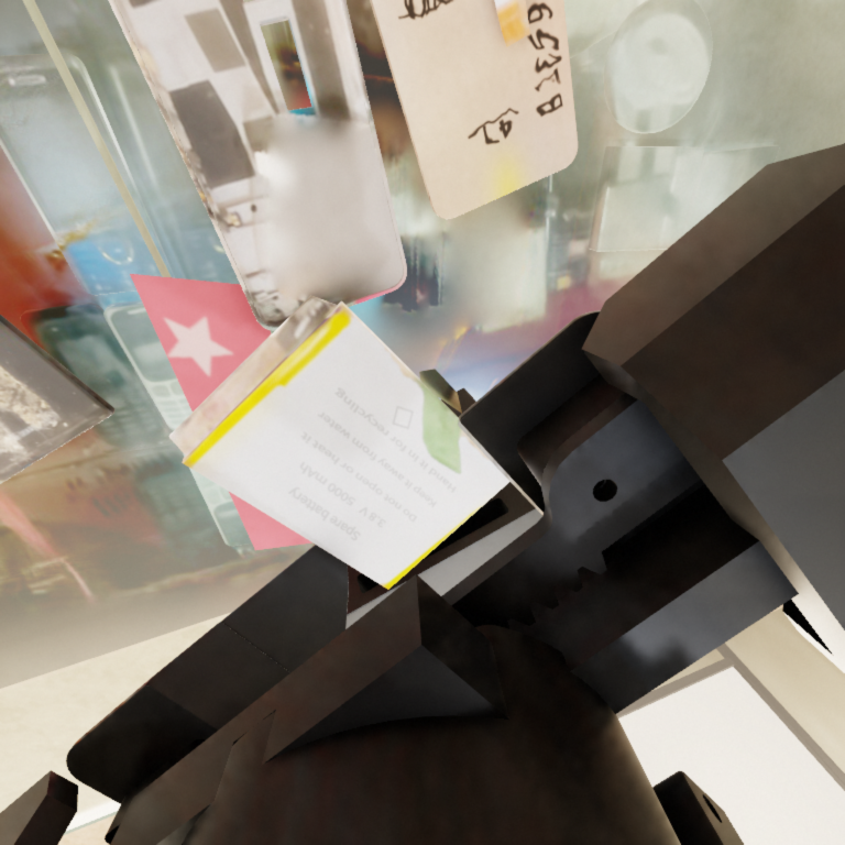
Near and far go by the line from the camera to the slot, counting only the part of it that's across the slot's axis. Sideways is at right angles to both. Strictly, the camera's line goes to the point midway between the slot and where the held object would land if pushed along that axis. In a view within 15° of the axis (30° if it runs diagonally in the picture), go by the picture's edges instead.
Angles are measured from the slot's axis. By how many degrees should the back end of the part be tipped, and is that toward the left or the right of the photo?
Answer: 18°, toward the right.

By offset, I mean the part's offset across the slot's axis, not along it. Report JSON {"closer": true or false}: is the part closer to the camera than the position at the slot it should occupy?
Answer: {"closer": true}

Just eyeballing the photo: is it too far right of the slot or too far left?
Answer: It's too far right.

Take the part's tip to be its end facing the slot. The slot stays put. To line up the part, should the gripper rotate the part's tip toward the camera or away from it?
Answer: Rotate the tip 8° away from the camera.

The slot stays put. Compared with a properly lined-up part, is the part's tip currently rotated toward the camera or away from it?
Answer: The tip is rotated 8° toward the camera.
